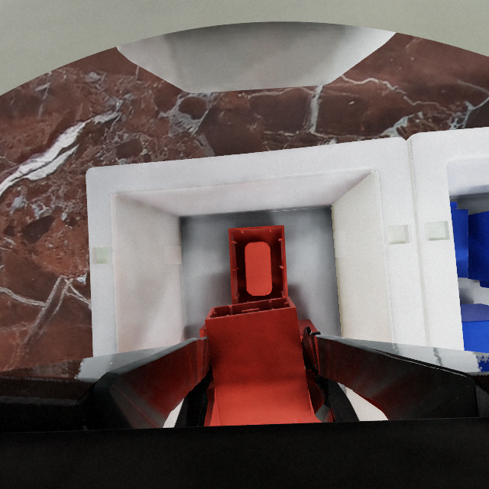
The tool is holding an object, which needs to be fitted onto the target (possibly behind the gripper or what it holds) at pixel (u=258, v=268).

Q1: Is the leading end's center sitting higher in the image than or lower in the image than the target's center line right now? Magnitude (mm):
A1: lower, 30 mm

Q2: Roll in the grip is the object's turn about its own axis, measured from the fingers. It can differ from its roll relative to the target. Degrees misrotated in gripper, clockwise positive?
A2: -5°

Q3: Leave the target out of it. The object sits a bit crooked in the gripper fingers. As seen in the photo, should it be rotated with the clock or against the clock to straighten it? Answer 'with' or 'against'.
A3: with

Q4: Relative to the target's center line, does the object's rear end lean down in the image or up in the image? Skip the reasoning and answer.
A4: down

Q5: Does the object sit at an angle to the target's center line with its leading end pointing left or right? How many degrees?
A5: left, 4 degrees

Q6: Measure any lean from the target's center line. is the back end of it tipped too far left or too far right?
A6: right

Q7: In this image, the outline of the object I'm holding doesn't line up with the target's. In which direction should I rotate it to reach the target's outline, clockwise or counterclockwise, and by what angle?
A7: Clockwise, 5°.

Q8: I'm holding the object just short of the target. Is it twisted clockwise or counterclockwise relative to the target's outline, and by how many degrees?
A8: Counterclockwise, 5 degrees.
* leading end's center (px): (257,348)
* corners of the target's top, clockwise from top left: (227,228), (284,224), (289,311), (231,312)
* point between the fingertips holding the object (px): (258,355)
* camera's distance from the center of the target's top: 14.4 cm
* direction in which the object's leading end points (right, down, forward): [0.03, -0.03, 1.00]
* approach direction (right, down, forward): [0.09, 0.04, 1.00]
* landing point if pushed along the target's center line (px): (260,322)
